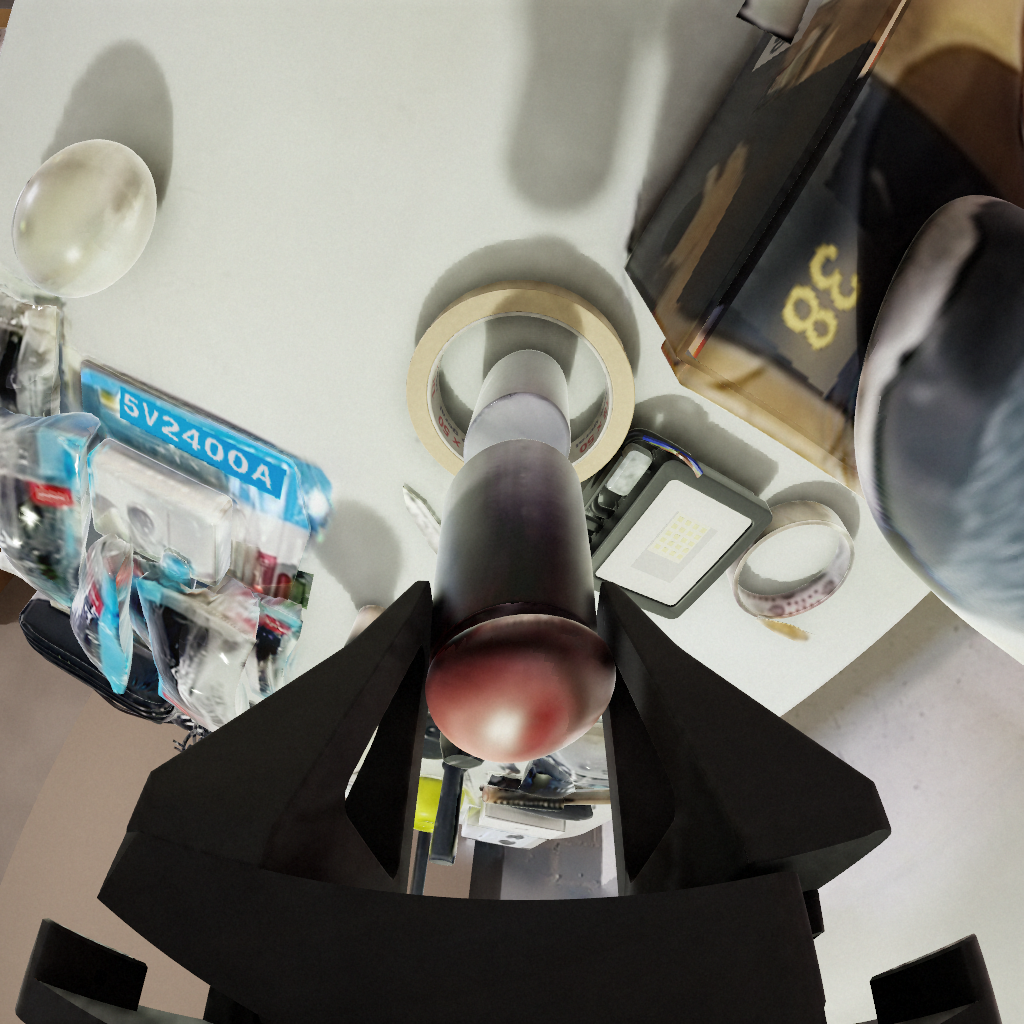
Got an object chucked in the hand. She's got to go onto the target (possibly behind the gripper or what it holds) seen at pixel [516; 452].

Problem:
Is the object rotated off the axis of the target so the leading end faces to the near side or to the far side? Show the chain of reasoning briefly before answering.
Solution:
Leading end at [511, 513]
50 mm back along its center line: [511, 642]
If it were straight, that would be at [495, 650]
The difference has a component of 9.0 px to the near side
At about 2.76 px/mm, that's 9.0 / 2.76 = 3.3 mm
Its rear end leans asin(3.3 / 50) = 4° that way, so its leading end points to the far side
=> far side
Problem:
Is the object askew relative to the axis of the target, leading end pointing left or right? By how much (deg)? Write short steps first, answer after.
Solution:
Leading end at [511, 513]
50 mm back along its center line: [511, 642]
If it were straight, that would be at [495, 650]
The difference has a component of 15.3 px right
At about 4.57 px/mm, that's 15.3 / 4.57 = 3.3 mm
Its rear end leans asin(3.3 / 50) = 4° that way, so its leading end points left
=> left, 4°
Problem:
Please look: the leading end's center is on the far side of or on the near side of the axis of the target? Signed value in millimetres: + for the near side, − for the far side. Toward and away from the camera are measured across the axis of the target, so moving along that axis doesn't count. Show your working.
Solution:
Leading end at [511, 513], target at [516, 452]
Gap along the axis ≈ 45.9 mm
Pushed straight on, it lands at [520, 437]
Its miss has a component of 15.4 px to the near side
Scale that way ≈ 2.34 px/mm
Offset = 15.4 / 2.34 = 6.6 mm
=> +6.6
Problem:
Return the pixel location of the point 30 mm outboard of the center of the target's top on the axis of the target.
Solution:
[510, 499]
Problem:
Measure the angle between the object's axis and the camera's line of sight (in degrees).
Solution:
34°
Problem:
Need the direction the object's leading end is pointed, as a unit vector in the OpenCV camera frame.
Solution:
[0.00, -0.56, 0.83]
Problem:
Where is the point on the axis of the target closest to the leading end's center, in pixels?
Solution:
[506, 530]
